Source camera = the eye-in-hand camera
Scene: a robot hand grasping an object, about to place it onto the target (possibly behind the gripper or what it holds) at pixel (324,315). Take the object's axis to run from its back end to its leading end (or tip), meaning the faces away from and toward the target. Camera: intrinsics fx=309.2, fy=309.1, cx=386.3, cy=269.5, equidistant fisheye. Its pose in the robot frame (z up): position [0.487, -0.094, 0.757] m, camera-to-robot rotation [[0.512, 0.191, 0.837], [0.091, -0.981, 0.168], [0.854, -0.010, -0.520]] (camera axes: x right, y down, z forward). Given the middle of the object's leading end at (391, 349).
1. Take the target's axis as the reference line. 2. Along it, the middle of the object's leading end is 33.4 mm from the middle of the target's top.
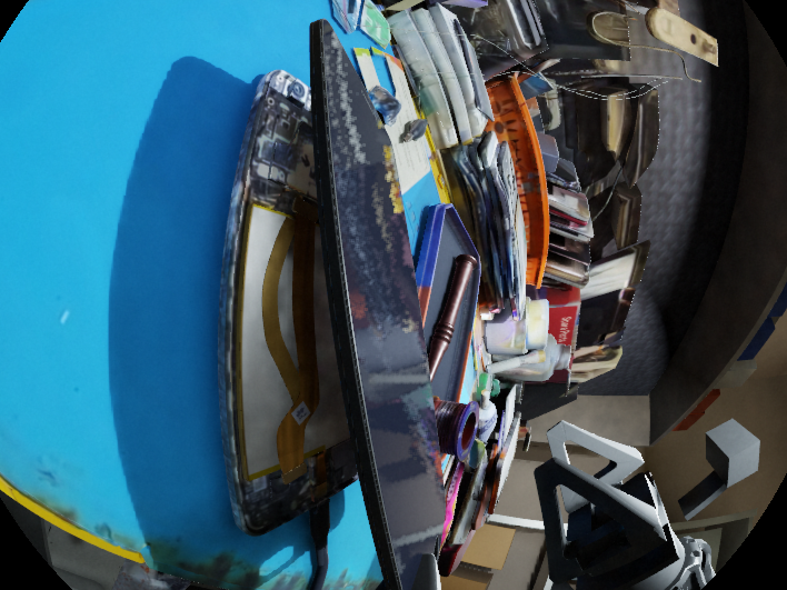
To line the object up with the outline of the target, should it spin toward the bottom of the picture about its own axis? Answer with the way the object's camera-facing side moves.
no
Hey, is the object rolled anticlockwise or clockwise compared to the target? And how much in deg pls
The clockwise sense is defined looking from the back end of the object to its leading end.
3 deg anticlockwise
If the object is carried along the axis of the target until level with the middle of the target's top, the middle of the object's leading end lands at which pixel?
(305, 335)
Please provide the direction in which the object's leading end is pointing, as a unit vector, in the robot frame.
[-0.28, -0.22, -0.94]
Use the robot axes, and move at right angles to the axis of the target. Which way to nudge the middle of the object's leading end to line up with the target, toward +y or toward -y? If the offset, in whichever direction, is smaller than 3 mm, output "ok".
+y
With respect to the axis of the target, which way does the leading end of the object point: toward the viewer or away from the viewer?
toward
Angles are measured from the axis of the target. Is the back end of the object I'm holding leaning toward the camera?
No.
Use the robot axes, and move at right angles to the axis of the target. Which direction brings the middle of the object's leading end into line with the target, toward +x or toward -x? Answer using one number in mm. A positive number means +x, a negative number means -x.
8.4
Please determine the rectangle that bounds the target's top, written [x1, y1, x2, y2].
[247, 59, 391, 550]
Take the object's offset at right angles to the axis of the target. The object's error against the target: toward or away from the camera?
Toward
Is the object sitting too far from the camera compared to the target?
No
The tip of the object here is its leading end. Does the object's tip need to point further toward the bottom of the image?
No
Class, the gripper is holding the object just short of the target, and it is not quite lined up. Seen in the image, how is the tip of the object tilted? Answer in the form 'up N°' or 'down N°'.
down 13°
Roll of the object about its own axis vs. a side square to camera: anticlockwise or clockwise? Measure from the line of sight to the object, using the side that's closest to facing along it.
anticlockwise
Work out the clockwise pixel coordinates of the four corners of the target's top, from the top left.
(272, 59), (391, 148), (375, 474), (247, 550)
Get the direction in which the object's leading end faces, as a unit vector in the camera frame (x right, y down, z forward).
[-0.96, 0.17, 0.22]
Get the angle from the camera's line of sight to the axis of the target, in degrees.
47
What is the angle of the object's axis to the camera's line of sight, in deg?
76
